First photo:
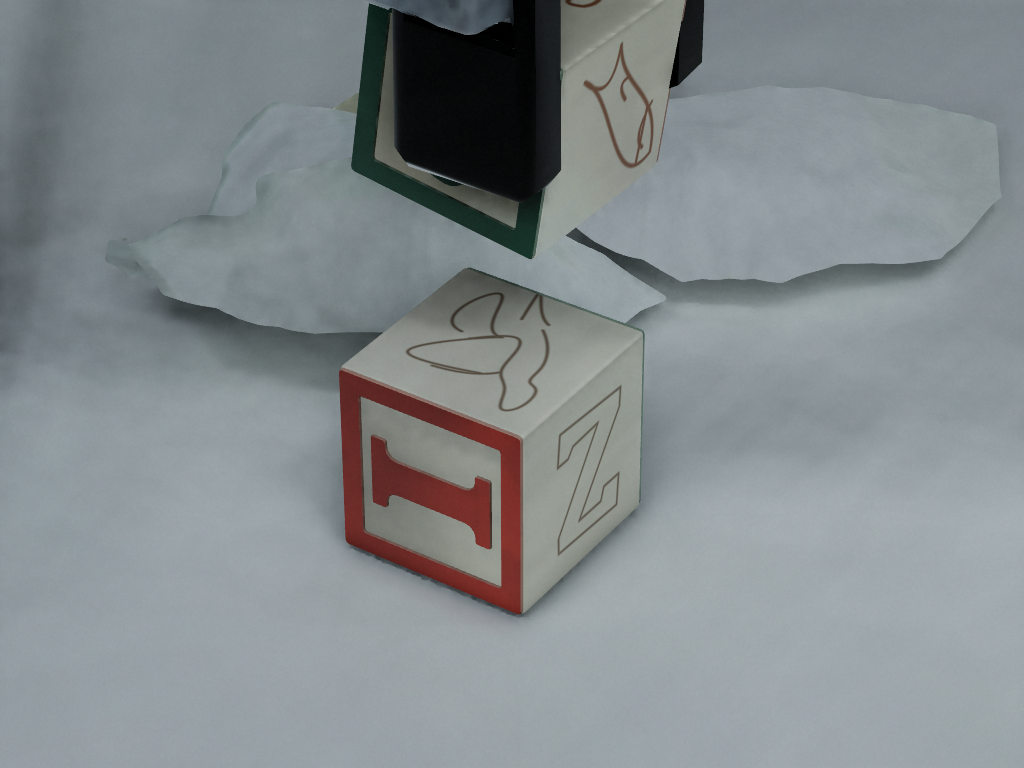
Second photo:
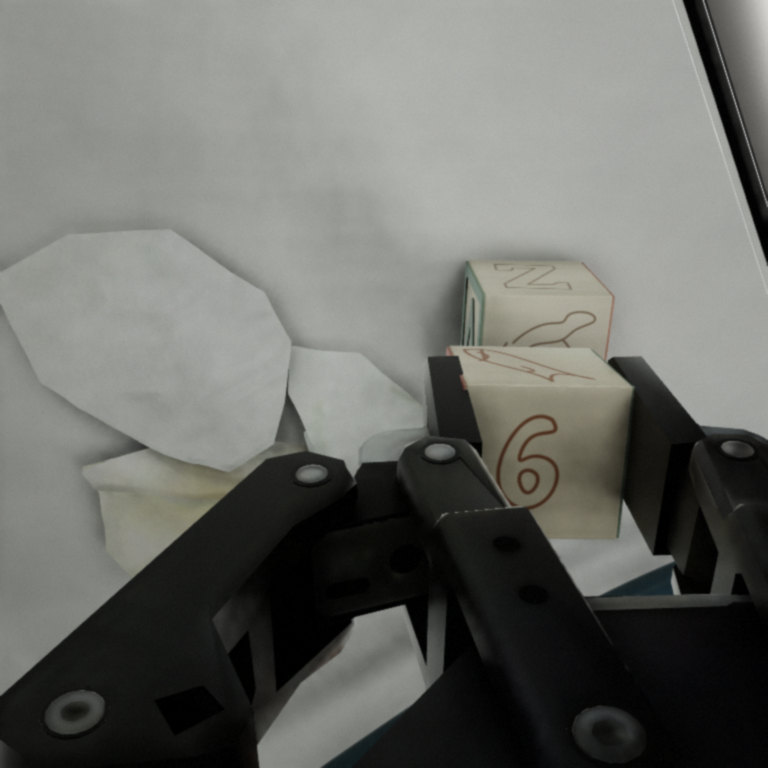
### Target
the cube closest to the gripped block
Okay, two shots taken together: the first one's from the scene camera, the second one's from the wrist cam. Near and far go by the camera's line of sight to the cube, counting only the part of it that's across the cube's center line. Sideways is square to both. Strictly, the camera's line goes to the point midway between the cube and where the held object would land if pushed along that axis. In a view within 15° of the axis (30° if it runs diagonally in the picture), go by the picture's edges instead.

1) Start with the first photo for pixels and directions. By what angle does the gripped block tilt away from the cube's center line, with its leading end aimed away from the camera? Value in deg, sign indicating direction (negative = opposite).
4
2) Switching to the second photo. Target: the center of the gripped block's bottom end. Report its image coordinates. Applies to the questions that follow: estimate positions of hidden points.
(514, 414)
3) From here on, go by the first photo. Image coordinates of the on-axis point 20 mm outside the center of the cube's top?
(491, 221)
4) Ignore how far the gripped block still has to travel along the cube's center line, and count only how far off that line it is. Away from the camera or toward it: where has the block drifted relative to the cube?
Away from it
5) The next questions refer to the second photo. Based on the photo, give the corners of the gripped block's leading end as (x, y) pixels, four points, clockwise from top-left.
(446, 345), (592, 347), (579, 479), (440, 477)
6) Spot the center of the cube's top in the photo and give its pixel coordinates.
(543, 355)
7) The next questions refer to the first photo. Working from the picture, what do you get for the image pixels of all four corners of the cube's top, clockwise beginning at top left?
(335, 367), (466, 263), (647, 329), (521, 439)
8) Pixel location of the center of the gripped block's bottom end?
(505, 167)
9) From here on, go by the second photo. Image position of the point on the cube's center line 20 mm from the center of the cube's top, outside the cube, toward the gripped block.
(563, 390)
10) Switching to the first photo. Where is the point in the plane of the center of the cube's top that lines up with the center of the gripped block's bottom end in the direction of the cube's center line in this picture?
(506, 302)
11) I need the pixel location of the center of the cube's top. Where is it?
(492, 348)
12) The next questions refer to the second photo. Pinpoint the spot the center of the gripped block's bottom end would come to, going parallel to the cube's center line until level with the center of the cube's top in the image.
(497, 374)
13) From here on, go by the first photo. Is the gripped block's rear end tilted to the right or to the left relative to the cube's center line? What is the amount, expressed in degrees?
Right, 7 degrees
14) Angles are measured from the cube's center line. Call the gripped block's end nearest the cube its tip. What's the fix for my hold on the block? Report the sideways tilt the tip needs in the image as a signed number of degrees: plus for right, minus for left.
7°
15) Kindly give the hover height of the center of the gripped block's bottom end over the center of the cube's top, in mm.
21.6 mm
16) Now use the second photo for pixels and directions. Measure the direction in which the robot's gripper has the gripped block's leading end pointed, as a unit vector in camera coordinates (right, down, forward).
[-0.03, -0.27, 0.96]
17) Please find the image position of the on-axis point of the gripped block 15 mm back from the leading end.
(528, 437)
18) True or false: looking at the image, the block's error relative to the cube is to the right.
False
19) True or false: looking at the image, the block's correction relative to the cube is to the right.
True
